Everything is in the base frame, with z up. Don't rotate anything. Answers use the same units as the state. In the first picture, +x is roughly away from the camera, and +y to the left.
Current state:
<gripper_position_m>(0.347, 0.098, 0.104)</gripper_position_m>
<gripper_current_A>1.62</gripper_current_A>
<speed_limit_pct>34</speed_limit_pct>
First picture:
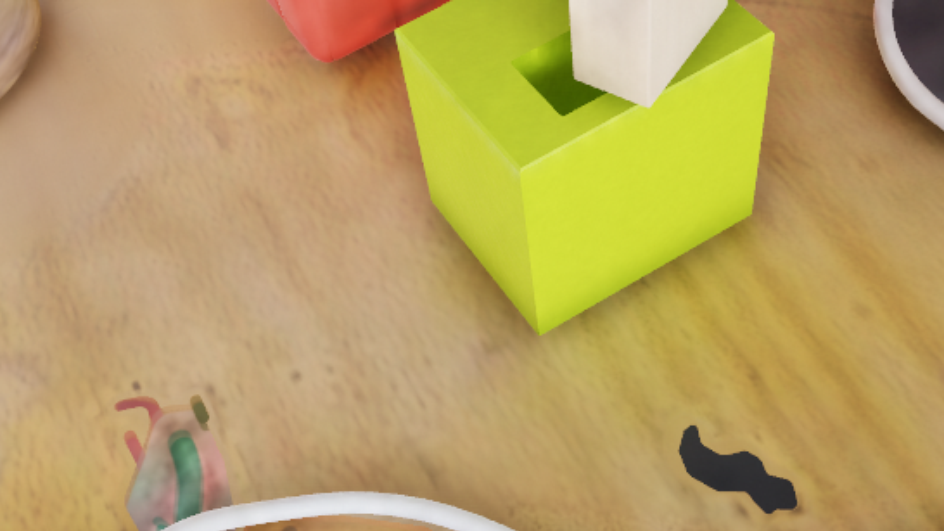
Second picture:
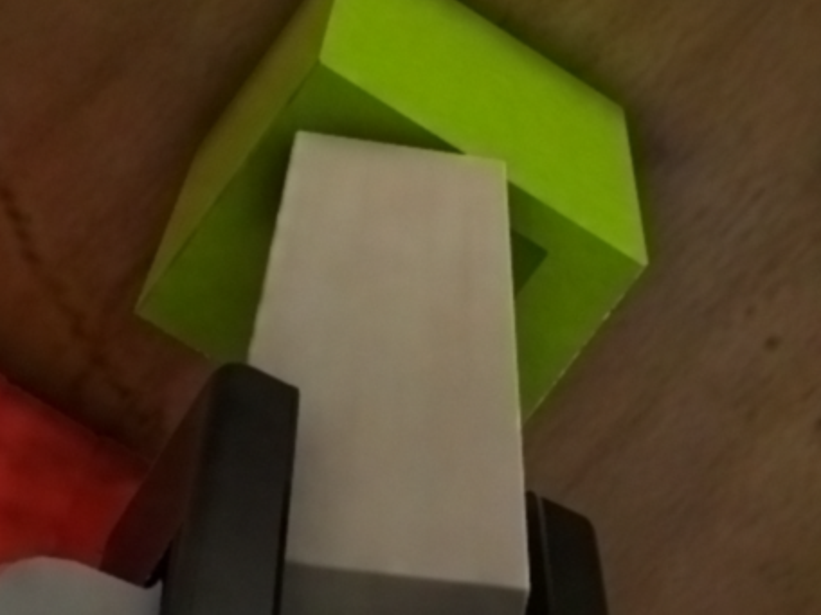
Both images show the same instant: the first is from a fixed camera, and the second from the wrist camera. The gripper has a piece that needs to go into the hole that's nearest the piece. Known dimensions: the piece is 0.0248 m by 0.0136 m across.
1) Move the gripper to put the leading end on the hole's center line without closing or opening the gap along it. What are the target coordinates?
(0.346, 0.105, 0.104)
